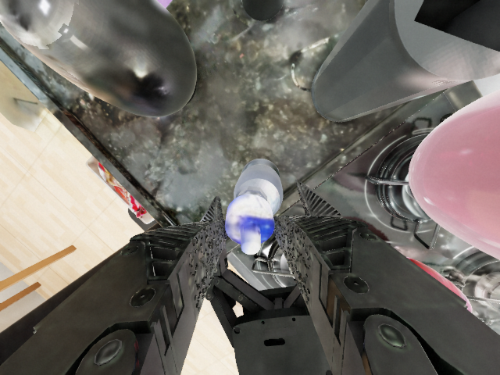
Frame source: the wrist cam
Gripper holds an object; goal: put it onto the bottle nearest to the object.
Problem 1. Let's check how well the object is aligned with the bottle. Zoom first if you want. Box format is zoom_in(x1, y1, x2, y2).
zoom_in(190, 160, 290, 260)
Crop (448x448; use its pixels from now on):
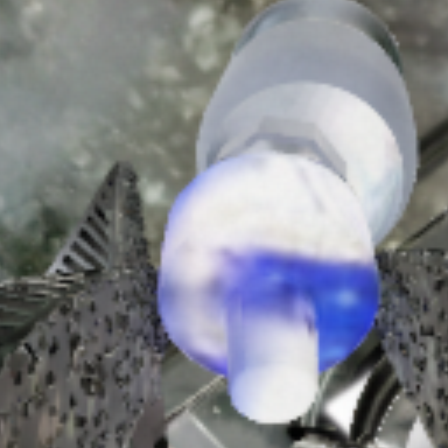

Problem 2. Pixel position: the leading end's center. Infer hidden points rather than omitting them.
[266, 238]

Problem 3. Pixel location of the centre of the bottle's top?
[277, 200]

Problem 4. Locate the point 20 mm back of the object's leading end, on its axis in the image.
[270, 329]

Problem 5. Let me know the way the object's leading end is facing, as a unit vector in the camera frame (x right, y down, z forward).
[-0.03, -0.43, 0.90]

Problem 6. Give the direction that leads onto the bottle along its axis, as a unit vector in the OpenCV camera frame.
[0.08, -0.22, 0.97]

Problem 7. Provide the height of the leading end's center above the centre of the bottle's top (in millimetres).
17 mm

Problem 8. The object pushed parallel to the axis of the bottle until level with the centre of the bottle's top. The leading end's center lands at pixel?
[275, 201]

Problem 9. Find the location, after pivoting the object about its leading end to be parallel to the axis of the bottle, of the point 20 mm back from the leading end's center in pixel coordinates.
[253, 297]

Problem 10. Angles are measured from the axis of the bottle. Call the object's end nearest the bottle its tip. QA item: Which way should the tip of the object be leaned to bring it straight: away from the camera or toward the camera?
The tip should be leaned 11.5° away from the camera.

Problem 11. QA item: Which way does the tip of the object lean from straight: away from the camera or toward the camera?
The tip leans 11.5° toward the camera.

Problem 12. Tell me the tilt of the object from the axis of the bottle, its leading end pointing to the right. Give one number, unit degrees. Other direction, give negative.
-8.5
